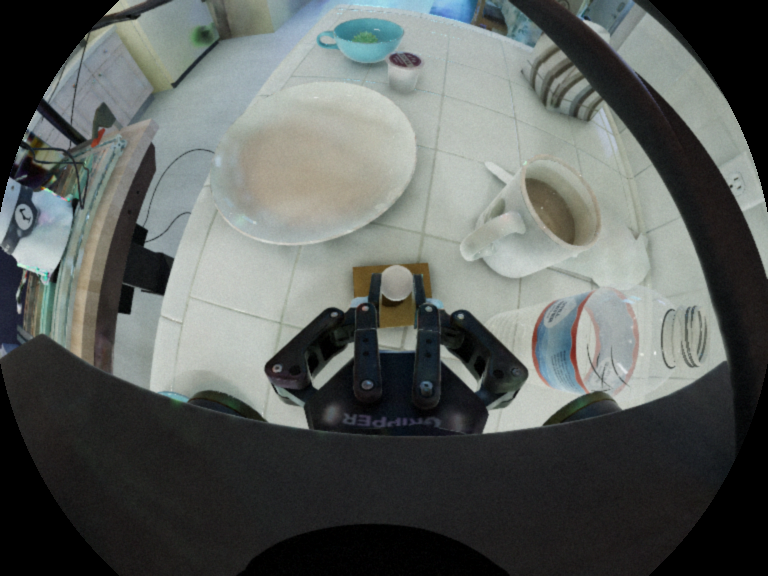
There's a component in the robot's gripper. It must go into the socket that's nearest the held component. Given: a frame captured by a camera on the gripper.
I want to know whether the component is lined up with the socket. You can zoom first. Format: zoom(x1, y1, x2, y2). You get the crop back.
zoom(340, 230, 440, 330)
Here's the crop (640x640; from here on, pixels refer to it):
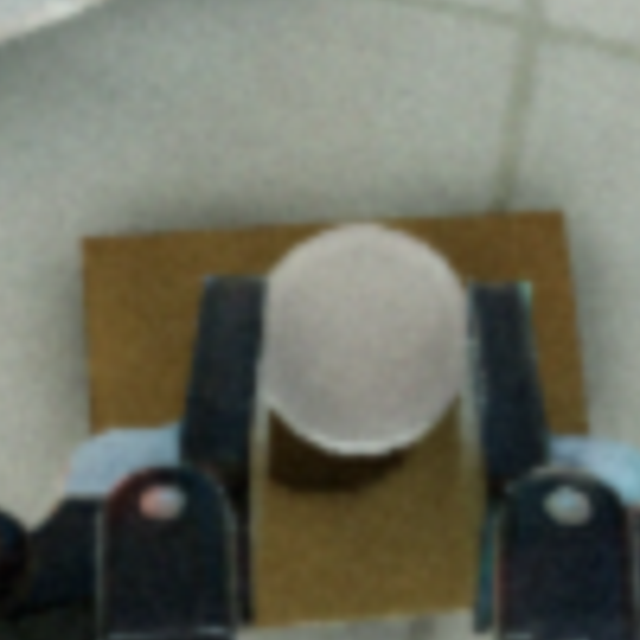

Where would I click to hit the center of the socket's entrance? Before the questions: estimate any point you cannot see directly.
(322, 381)

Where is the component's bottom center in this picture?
(360, 345)

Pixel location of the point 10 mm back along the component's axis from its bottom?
(362, 336)

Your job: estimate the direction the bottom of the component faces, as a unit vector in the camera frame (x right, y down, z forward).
[0.02, 0.08, 1.00]

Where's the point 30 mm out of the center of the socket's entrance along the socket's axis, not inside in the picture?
(344, 335)

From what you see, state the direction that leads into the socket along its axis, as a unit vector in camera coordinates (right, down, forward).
[-0.06, 0.18, 0.98]

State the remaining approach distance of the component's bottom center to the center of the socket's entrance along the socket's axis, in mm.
Hard to tell when looking along the axis: probably 16 to 40 mm. A side view would help.

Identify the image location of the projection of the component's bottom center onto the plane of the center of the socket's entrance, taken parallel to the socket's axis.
(338, 385)

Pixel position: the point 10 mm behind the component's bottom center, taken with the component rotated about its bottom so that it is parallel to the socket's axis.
(370, 327)

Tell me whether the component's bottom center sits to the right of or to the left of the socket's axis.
right
